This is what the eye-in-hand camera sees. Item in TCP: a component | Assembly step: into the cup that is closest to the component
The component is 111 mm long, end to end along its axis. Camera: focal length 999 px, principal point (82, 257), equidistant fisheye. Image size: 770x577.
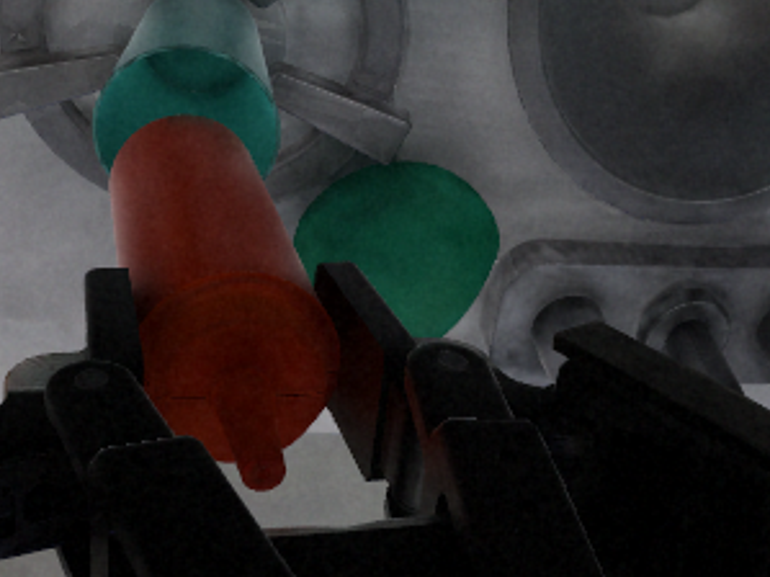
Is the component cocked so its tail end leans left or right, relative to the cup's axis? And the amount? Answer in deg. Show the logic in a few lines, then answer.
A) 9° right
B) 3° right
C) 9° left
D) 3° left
Leading end at (182, 183)
50 mm back along its center line: (208, 276)
If it were straight, that would be at (165, 308)
The difference has a component of 38.2 px right
At about 5.18 px/mm, that's 38.2 / 5.18 = 7.4 mm
Its tail end leans asin(7.4 / 50) = 9° that way, so its leading end points left
=> A
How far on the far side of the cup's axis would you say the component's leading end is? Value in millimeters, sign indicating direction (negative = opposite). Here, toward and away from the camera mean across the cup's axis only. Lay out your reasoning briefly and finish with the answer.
Leading end at (182, 183), cup at (185, 133)
Gap along the axis ≈ 22.6 mm
Pushed straight in, it lands at (188, 140)
Its miss has a component of 6.3 px to the far side
Scale that way ≈ 3.49 px/mm
Offset = 6.3 / 3.49 = 1.8 mm
=> 1.8
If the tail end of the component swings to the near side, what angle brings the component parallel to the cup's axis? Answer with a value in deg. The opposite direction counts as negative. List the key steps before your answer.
Leading end at (182, 183)
50 mm back along its center line: (208, 276)
If it were straight, that would be at (165, 308)
The difference has a component of 34.6 px to the near side
At about 4.23 px/mm, that's 34.6 / 4.23 = 8.2 mm
Its tail end leans asin(8.2 / 50) = 9° that way, so its leading end points to the far side
=> -9
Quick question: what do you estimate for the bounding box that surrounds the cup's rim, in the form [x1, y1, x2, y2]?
[96, 49, 276, 211]
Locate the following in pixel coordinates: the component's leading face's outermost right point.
(254, 189)
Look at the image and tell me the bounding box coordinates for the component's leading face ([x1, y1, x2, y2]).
[109, 113, 254, 250]
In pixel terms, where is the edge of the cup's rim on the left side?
(96, 121)
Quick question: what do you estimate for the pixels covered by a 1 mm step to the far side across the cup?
3.5
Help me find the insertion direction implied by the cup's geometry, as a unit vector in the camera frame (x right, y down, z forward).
[0.15, -0.55, 0.82]
